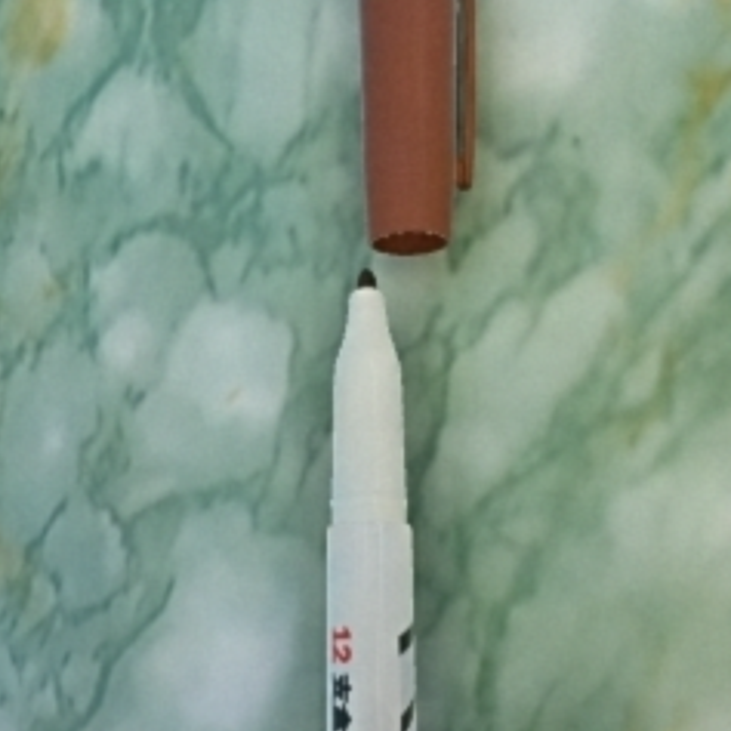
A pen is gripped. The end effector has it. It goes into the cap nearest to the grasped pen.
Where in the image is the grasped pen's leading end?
(366, 269)
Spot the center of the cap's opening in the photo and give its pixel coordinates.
(409, 244)
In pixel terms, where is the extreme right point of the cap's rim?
(447, 242)
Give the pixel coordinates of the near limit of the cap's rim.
(410, 232)
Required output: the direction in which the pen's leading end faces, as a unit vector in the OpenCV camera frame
[0.00, -0.99, 0.16]
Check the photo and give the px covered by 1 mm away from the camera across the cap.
2.4
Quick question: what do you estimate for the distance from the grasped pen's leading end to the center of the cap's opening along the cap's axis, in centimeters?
0.31
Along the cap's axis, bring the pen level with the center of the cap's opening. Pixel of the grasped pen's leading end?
(366, 244)
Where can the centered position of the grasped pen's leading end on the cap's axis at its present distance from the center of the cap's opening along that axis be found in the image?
(410, 268)
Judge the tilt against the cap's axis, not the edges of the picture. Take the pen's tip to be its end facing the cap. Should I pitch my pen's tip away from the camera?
No.
